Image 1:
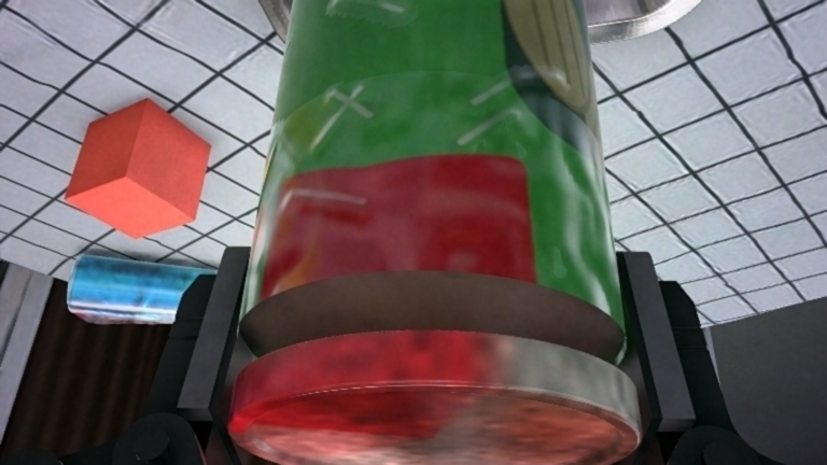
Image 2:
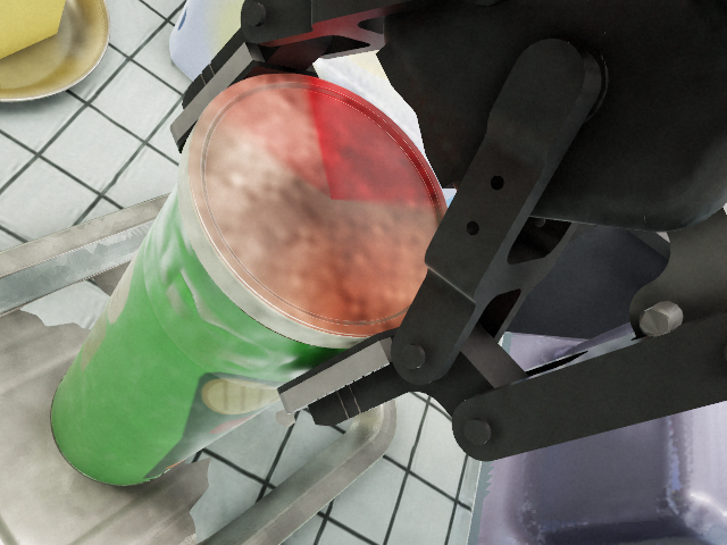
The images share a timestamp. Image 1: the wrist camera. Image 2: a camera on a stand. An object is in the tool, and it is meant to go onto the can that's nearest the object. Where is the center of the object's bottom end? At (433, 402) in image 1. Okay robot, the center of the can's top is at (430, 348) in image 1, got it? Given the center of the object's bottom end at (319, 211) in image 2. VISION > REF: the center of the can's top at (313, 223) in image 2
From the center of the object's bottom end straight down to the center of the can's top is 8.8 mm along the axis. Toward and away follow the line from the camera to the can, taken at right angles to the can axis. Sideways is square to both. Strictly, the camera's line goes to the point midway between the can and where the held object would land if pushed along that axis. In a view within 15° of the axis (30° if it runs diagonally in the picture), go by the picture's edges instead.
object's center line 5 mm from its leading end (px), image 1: (433, 431)
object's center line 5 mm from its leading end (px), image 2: (329, 201)
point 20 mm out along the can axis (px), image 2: (352, 183)
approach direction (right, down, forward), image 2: [-0.51, 0.40, 0.76]
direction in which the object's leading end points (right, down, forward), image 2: [-0.51, 0.40, 0.76]
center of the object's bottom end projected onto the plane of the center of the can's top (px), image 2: (303, 228)
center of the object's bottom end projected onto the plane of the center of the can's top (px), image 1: (434, 355)

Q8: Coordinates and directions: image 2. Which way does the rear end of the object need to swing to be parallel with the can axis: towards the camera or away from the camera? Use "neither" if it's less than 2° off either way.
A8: neither

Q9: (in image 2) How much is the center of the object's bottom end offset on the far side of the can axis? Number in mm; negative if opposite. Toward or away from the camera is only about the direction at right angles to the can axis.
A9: -3.5

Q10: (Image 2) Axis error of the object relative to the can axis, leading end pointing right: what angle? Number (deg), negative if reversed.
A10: 0

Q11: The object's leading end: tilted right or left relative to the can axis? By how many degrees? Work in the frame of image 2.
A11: 0°

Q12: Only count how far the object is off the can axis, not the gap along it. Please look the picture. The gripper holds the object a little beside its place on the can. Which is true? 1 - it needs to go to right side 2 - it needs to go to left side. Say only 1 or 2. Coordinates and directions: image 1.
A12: 2

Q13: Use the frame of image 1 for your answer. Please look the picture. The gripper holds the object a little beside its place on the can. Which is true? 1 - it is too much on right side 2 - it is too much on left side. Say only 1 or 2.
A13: 1

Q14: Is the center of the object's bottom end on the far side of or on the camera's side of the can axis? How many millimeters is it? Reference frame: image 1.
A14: far side, 3.5 mm

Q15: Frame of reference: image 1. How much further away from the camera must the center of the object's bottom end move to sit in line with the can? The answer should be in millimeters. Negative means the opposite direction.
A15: -3.5
